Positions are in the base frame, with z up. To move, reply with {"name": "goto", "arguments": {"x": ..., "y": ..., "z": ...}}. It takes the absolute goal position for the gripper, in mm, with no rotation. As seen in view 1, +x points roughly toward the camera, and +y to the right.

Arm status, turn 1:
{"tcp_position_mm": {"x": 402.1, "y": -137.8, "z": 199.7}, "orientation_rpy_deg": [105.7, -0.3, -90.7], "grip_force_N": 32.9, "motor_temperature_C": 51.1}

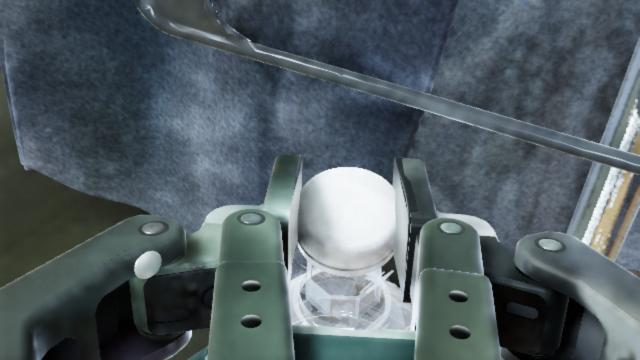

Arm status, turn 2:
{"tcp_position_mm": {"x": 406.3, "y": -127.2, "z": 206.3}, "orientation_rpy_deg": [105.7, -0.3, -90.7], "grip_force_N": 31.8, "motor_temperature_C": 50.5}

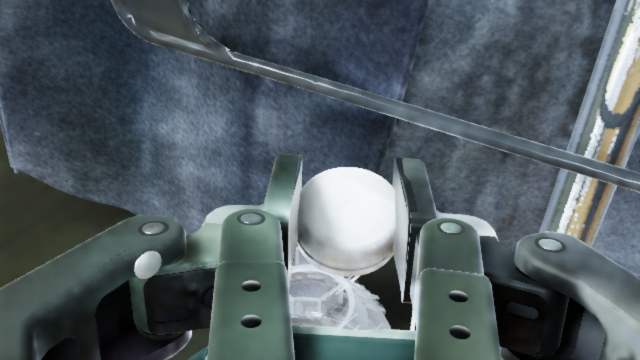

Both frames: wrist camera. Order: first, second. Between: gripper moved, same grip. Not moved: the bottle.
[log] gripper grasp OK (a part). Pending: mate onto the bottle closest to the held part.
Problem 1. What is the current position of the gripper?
{"x": 406.3, "y": -127.2, "z": 206.3}
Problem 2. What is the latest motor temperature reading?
50.5 C
